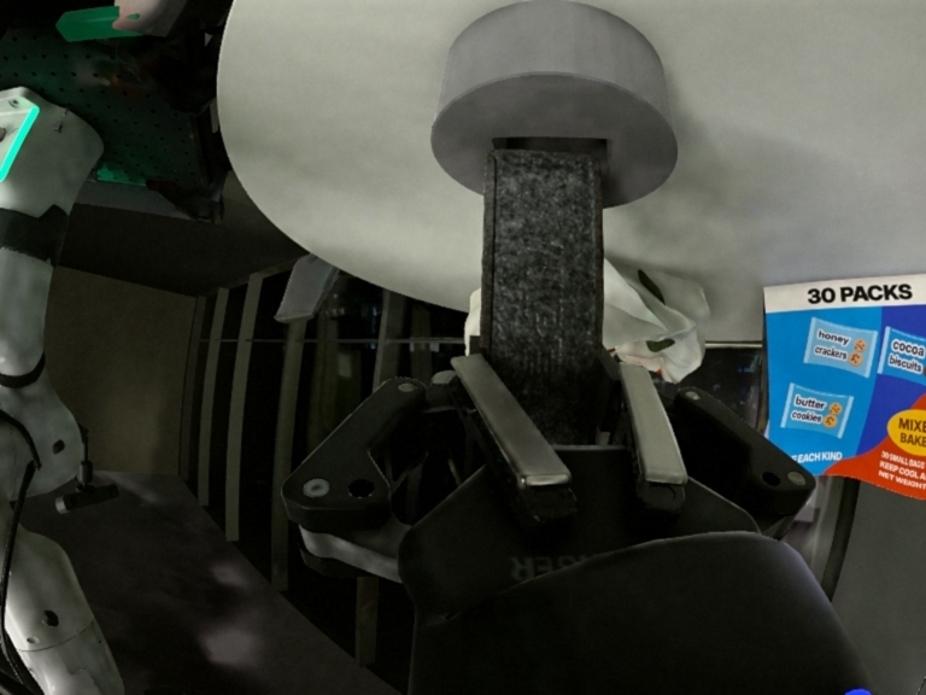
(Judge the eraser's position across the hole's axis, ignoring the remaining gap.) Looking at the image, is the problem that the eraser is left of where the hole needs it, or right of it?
It's left of it.
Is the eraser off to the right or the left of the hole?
It's off to the left.
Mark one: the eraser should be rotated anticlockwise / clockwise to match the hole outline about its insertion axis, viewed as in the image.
anticlockwise
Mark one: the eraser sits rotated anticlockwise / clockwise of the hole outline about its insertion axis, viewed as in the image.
clockwise
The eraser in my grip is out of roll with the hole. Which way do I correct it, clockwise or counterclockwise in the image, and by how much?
Counterclockwise, by 11°.
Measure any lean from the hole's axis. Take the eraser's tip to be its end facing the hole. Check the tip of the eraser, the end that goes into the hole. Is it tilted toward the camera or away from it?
Toward the camera
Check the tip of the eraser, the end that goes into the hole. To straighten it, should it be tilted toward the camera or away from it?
Away from it
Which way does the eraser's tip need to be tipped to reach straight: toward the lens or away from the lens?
Away from the lens, by 8°.
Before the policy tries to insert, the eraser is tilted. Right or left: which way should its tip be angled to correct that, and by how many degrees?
Right, 3 degrees
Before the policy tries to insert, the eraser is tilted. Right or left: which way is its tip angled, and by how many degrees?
Left, 3 degrees
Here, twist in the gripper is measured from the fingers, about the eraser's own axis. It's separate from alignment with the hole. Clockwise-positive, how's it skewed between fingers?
-5°
